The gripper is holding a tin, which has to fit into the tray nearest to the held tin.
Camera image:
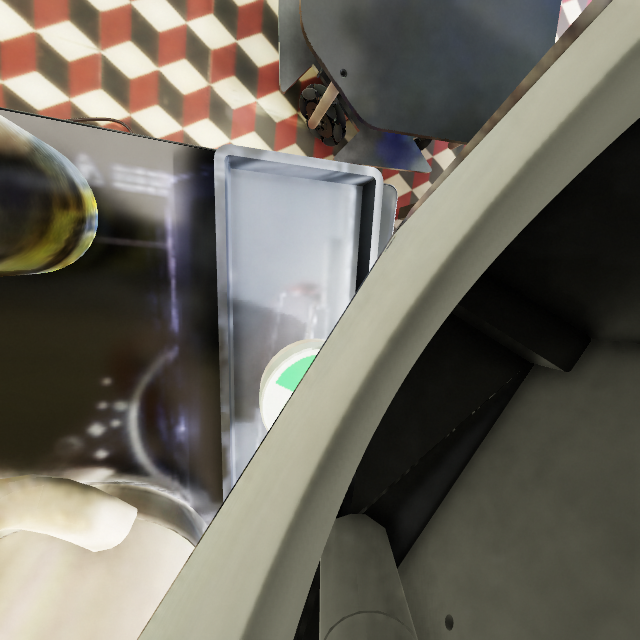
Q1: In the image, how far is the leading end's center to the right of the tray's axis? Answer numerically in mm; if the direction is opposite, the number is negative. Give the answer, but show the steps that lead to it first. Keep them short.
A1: Leading end at (310, 386), tray at (299, 370)
Gap along the axis ≈ 17.3 mm
Pushed straight in, it lands at (303, 374)
Its miss has a component of 3.5 px to the right
Scale that way ≈ 1.53 px/mm
Offset = 3.5 / 1.53 = 2.3 mm
Answer: 2.3
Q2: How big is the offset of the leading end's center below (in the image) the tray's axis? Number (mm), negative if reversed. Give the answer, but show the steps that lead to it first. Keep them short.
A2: Leading end at (310, 386), tray at (299, 370)
Gap along the axis ≈ 17.3 mm
Pushed straight in, it lands at (303, 374)
Its miss has a component of 4.9 px toward the bottom of the picture
Scale that way ≈ 1.46 px/mm
Offset = 4.9 / 1.46 = 3.4 mm
Answer: 3.4
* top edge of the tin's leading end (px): (310, 338)
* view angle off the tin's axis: 30 degrees
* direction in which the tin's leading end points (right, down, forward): [-0.28, -0.22, 0.94]
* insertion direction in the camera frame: [-0.30, -0.20, 0.93]
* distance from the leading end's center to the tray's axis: 4.1 mm
